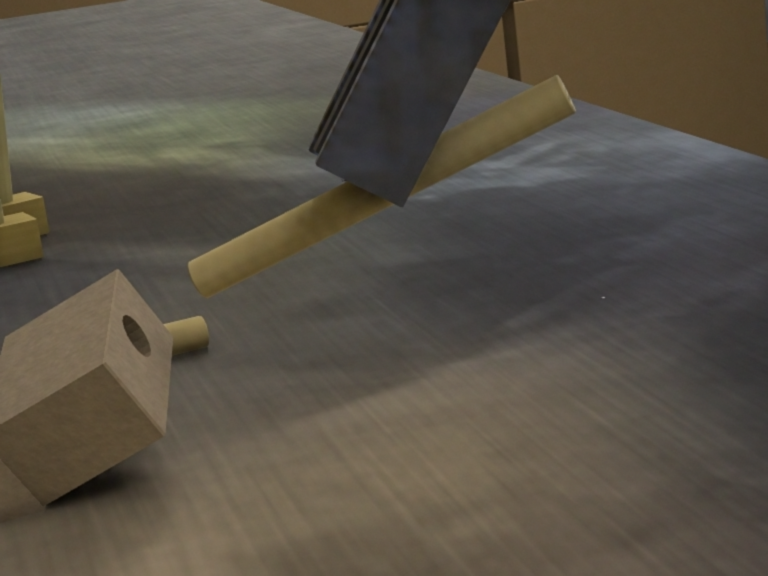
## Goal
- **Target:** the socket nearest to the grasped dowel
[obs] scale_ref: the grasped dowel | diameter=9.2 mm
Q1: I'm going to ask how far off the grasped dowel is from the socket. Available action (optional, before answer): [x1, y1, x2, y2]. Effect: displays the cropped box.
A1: [110, 140, 460, 490]
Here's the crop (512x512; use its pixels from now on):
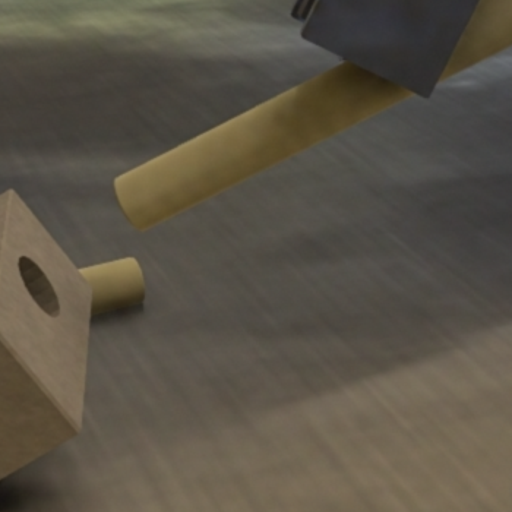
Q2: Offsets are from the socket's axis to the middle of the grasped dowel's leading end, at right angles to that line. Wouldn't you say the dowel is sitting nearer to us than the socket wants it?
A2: Yes
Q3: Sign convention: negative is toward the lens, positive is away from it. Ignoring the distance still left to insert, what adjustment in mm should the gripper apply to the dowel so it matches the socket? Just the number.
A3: 6
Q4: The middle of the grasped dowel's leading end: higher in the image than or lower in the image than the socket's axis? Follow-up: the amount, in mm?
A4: higher, 4 mm
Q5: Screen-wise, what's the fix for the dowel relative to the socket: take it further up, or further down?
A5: Take it further down on the screen.
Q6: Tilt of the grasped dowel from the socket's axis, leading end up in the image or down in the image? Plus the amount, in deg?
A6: up, 4°
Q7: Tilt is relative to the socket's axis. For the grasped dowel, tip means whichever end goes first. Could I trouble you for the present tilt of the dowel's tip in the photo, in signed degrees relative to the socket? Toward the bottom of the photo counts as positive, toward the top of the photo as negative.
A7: -4°
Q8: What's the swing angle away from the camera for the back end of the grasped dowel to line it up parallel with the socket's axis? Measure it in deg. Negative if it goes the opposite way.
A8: 0
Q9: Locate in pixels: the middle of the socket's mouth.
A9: x=39, y=286
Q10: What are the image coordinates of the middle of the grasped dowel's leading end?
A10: x=127, y=205
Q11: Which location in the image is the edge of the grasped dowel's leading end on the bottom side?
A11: x=141, y=232
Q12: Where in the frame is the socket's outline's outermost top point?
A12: x=20, y=256
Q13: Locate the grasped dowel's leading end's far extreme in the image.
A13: x=135, y=201
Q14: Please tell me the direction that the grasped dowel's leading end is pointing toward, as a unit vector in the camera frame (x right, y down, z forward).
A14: [-0.88, 0.43, 0.19]
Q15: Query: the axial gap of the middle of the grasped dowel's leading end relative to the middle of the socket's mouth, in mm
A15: 21 mm
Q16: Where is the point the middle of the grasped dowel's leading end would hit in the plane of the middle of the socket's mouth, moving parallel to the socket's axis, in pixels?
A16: x=14, y=273
